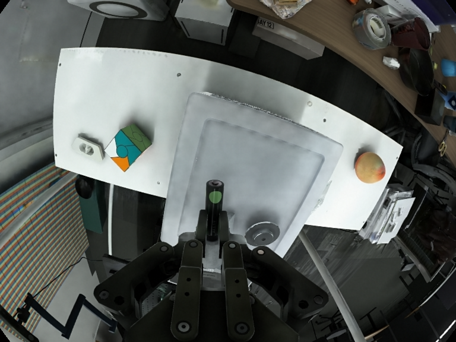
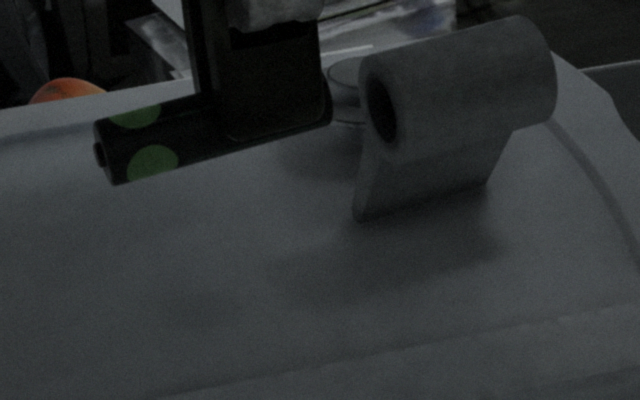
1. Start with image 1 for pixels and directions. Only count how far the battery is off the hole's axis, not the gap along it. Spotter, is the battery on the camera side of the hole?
Yes

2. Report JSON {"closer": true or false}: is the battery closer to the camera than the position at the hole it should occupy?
{"closer": true}
